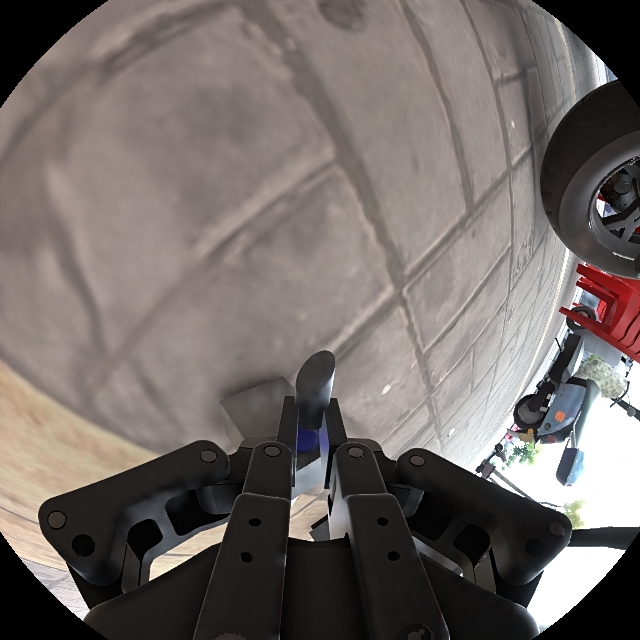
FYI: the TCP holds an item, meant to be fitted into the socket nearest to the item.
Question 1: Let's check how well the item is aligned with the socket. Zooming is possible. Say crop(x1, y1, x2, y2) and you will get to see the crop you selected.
crop(240, 320, 390, 470)
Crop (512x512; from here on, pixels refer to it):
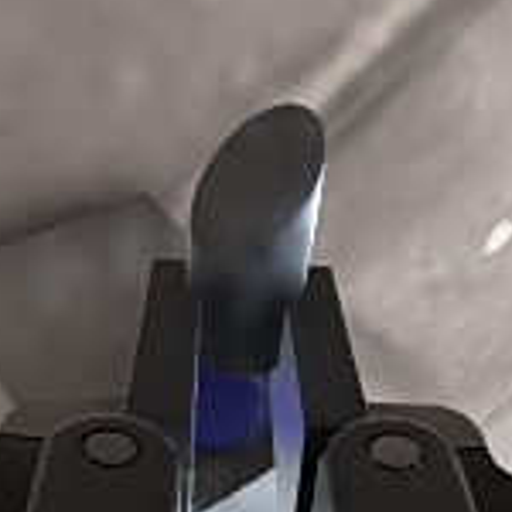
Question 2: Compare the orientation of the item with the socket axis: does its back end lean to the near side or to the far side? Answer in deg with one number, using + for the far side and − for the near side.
0.3
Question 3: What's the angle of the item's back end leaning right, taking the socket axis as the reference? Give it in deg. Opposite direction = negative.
-0.5
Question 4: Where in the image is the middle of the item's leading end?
(238, 344)
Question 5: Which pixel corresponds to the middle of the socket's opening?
(209, 403)
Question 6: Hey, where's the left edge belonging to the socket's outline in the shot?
(155, 396)
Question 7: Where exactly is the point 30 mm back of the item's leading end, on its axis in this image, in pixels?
(255, 174)
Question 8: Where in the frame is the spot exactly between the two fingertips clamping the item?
(237, 326)
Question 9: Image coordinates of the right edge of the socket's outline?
(263, 408)
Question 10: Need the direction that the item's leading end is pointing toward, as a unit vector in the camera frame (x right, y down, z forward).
[-0.09, 0.88, 0.47]
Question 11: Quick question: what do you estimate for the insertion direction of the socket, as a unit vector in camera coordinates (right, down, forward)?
[-0.10, 0.88, 0.47]
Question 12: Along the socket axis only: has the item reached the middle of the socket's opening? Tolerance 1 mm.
No
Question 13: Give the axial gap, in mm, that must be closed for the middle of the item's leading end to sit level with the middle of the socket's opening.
12 mm
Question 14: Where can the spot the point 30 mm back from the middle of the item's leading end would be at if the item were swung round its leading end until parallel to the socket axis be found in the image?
(258, 175)
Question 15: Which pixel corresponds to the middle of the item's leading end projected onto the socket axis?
(214, 351)
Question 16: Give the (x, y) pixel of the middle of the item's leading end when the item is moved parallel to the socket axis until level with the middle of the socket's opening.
(232, 396)
